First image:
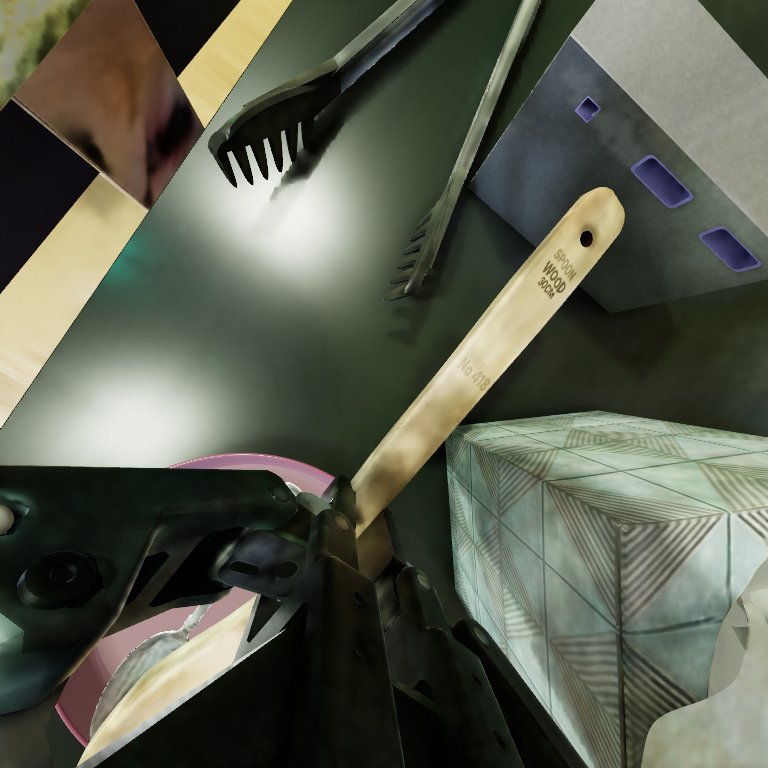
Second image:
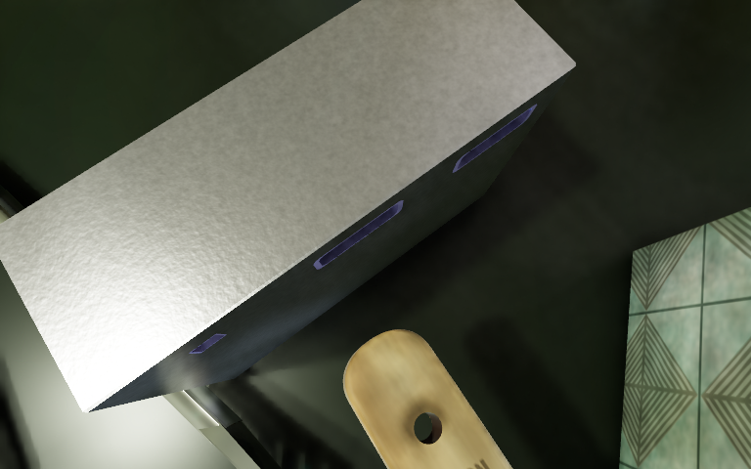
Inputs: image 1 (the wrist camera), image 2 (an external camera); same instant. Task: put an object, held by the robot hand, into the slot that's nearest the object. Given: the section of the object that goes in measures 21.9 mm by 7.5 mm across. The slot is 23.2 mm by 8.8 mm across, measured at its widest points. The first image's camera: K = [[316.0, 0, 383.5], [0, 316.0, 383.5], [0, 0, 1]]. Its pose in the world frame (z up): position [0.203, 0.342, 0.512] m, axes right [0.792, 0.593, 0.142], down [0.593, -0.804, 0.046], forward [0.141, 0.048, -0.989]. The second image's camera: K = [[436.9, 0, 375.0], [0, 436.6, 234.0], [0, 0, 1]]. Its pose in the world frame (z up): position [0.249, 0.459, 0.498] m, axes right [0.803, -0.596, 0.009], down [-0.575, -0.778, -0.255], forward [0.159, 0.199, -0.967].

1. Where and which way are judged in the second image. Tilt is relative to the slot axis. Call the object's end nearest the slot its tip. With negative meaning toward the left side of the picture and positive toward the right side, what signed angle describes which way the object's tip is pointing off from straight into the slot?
+3.3°

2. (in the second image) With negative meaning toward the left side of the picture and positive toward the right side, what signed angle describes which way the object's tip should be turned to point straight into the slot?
-3.3°

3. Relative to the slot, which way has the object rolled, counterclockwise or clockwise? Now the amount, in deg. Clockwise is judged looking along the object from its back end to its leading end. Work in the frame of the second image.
clockwise, 11.3°

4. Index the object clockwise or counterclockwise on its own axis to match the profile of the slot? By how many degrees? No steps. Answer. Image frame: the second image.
counterclockwise, 11.3°

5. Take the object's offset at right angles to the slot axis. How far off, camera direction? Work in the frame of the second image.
1.2 mm too close to the camera.

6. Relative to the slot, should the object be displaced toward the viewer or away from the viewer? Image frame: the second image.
Away from the viewer

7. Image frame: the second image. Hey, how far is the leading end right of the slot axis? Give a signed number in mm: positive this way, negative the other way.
-12.9

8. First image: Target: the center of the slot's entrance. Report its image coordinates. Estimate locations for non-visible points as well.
[661, 182]

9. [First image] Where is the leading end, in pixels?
[611, 201]

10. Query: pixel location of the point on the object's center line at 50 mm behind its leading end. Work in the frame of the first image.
[534, 295]

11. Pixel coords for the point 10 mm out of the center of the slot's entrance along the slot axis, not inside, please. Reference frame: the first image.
[647, 201]

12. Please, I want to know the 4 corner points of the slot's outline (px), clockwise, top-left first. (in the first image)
[632, 170], [652, 156], [692, 195], [669, 207]

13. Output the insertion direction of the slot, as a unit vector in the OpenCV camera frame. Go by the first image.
[0.59, -0.80, 0.05]

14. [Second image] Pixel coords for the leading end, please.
[368, 340]

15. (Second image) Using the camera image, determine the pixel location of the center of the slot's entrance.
[359, 235]

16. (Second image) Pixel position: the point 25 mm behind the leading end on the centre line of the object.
[432, 440]

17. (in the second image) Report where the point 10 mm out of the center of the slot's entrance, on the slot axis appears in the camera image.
[384, 268]

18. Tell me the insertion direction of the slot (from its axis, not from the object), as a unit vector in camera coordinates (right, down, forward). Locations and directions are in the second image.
[-0.60, -0.78, 0.20]

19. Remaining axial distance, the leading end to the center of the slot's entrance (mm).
21.3 mm

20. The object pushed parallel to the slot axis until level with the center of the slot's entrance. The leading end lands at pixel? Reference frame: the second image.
[315, 266]

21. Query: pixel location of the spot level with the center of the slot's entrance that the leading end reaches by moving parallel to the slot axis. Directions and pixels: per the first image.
[640, 160]

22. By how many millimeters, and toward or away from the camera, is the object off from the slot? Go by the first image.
5.7 mm toward the camera.

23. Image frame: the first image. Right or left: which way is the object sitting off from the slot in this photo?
left

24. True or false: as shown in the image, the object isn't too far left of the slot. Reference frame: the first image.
False
